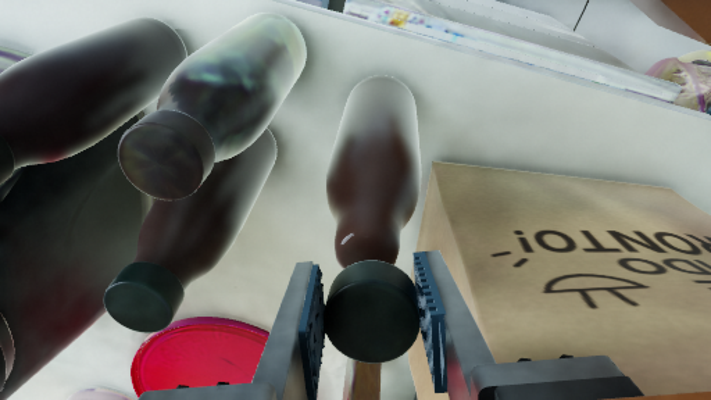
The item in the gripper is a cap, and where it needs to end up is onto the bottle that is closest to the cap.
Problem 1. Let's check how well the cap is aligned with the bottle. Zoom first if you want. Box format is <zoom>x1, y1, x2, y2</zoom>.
<zoom>270, 190, 440, 360</zoom>
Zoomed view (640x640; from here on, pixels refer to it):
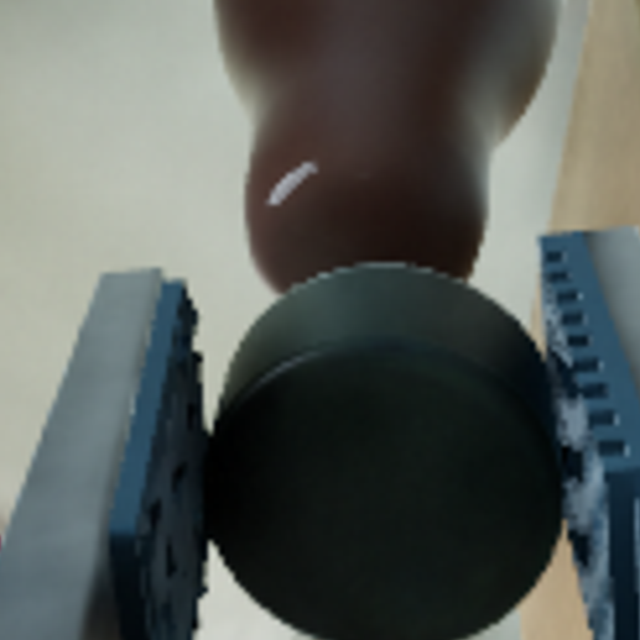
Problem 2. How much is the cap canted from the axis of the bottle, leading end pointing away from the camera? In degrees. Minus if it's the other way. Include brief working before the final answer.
Leading end at (389, 413)
10 mm back along its center line: (383, 474)
If it were straight, that would be at (384, 492)
The difference has a component of 16.2 px closer to the camera
At about 8.24 px/mm, that's 16.2 / 8.24 = 2.0 mm
Its rear end leans asin(2.0 / 10) = 12° that way, so its leading end points farther from the camera
Answer: 12
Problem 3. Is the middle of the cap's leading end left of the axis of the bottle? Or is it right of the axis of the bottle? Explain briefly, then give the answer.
Leading end at (389, 413), bottle at (361, 258)
Gap along the axis ≈ 25.0 mm
Pushed straight on, it lands at (400, 247)
Its miss has a component of 38.2 px right
Scale that way ≈ 9.4 px/mm
Offset = 38.2 / 9.4 = 4.1 mm
Answer: Right
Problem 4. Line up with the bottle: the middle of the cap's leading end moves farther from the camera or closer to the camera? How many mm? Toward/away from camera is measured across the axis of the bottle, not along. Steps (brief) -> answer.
Leading end at (389, 413), bottle at (361, 258)
Gap along the axis ≈ 25.0 mm
Pushed straight on, it lands at (400, 247)
Its miss has a component of 15.0 px closer to the camera
Scale that way ≈ 7.5 px/mm
Offset = 15.0 / 7.5 = 2.0 mm
Answer: 2.0 mm farther
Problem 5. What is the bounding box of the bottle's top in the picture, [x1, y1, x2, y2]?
[263, 177, 459, 335]
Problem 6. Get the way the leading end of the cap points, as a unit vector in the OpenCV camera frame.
[0.09, -0.33, 0.94]
